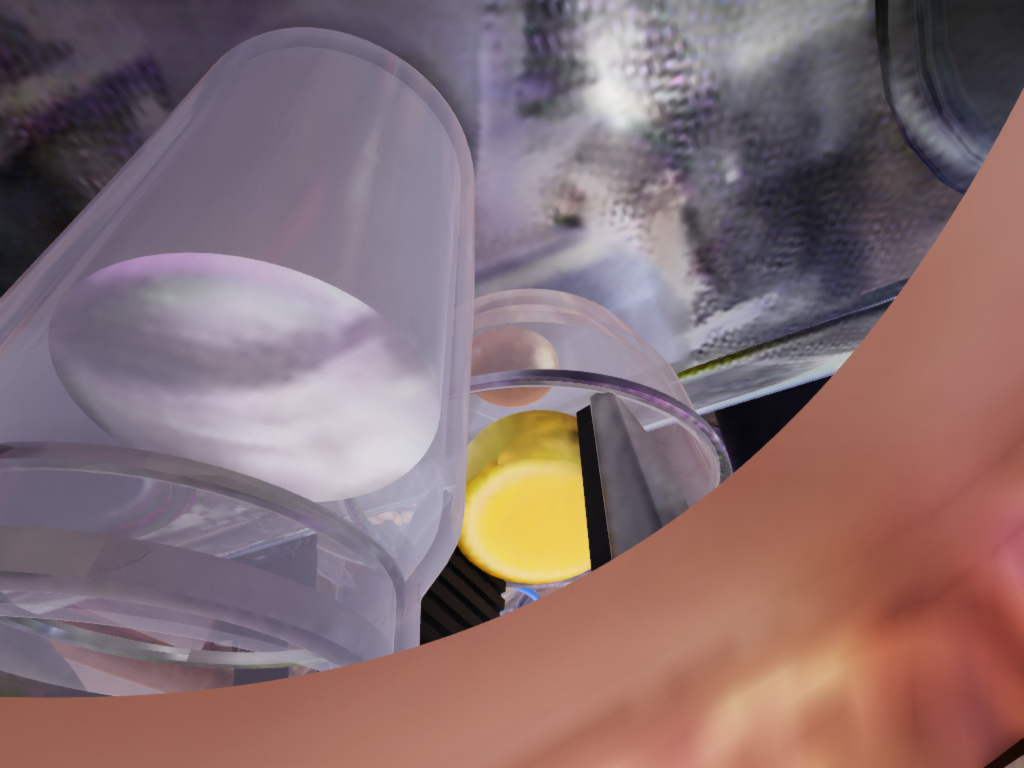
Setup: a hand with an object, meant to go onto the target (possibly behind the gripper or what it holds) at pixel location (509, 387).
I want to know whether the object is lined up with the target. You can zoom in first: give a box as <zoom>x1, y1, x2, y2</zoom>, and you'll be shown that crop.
<zoom>310, 230, 710, 630</zoom>
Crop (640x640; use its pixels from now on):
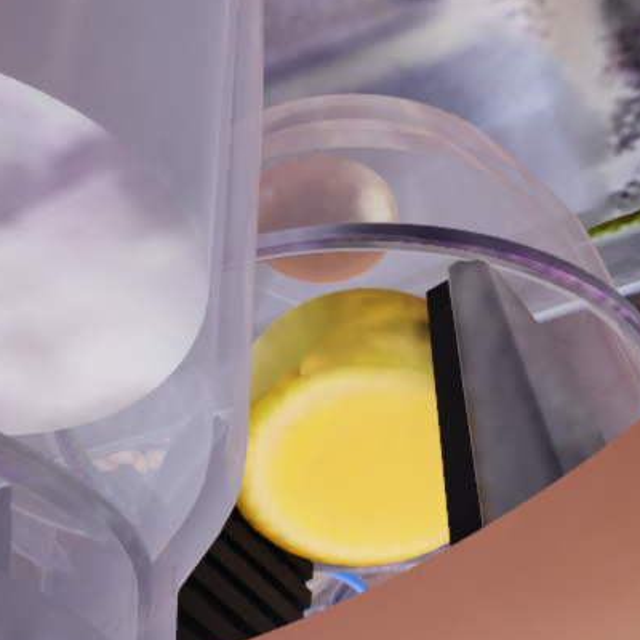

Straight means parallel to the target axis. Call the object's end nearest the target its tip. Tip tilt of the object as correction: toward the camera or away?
As correction, the tip should be tilted 15° toward the camera.

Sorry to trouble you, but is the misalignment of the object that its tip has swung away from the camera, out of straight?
Yes
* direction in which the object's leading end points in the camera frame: [-0.01, -0.53, 0.85]
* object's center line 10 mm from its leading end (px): (365, 449)
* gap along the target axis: 32.1 mm
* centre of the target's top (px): (319, 251)
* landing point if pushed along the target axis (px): (355, 209)

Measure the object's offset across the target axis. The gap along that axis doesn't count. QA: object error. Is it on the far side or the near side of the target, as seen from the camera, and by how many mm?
Near side, 9.0 mm
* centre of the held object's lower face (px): (362, 391)
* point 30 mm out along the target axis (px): (319, 417)
